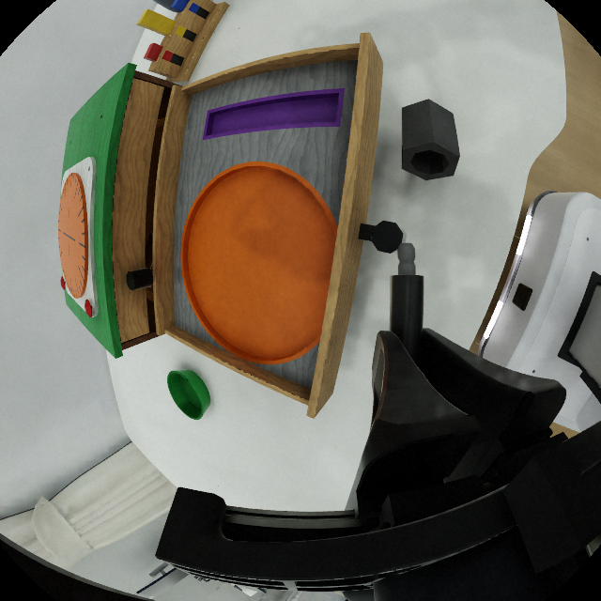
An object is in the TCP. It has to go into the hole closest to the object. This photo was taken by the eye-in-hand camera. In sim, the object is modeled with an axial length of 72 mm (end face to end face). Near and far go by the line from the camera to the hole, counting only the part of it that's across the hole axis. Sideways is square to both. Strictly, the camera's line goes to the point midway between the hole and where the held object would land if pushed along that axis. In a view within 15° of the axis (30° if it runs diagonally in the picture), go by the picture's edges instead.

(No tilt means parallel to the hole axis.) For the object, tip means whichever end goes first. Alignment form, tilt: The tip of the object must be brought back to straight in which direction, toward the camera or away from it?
The tip must be brought back 13° away from the camera.
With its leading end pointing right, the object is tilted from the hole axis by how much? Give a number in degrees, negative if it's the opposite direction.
-6
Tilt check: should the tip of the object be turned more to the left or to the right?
right
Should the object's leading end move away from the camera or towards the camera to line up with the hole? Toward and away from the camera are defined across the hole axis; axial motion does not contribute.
towards
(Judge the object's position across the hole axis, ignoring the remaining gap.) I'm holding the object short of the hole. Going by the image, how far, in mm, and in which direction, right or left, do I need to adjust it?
10.4 mm, right
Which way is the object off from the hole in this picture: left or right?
left
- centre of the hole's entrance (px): (429, 162)
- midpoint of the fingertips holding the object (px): (403, 345)
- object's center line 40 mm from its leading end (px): (405, 334)
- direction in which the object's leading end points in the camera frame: [0.00, -1.00, -0.05]
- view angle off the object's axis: 81°
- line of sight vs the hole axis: 51°
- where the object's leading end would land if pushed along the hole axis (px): (409, 166)
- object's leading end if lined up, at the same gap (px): (429, 242)
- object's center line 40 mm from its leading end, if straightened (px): (395, 335)
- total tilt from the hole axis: 14°
